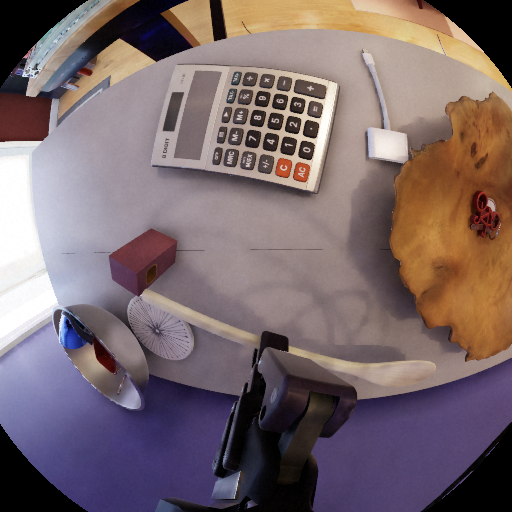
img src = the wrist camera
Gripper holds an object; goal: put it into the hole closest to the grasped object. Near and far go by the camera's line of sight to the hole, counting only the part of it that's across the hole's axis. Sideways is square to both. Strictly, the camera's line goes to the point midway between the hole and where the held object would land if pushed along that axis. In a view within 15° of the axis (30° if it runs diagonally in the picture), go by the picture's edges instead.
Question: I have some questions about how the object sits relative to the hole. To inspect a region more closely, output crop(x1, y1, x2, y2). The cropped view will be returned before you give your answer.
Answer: crop(90, 250, 190, 350)
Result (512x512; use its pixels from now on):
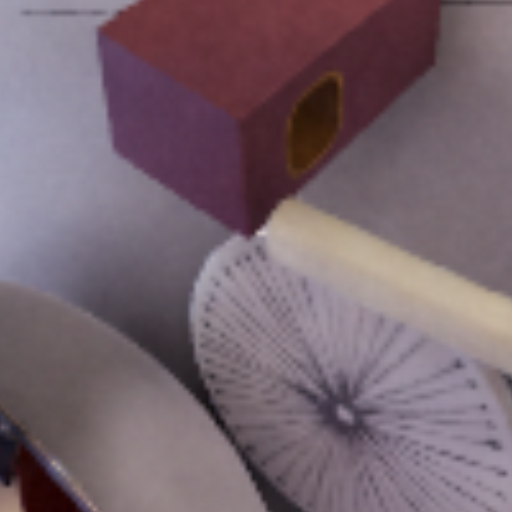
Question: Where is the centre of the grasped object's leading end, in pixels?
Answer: (278, 226)
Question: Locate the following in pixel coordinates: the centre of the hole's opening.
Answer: (315, 124)
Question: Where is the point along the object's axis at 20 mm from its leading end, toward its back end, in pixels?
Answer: (381, 274)
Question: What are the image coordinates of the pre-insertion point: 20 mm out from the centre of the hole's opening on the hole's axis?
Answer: (407, 175)
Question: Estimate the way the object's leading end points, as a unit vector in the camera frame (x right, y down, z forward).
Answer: [-0.94, -0.33, 0.01]
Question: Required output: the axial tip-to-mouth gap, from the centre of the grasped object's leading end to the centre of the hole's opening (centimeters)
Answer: 0.66
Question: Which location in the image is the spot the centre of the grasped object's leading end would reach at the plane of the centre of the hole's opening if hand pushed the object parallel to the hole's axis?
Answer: (248, 208)
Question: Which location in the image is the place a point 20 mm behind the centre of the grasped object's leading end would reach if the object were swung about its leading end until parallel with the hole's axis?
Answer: (375, 284)
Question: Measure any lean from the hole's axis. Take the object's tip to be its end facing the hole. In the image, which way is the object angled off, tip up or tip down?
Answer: Tip down
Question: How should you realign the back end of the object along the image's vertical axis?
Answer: Tilt it down
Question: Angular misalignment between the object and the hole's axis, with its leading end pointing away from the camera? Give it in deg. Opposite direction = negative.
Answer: -1
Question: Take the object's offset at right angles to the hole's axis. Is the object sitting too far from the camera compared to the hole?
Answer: No
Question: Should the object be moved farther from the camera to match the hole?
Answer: Yes
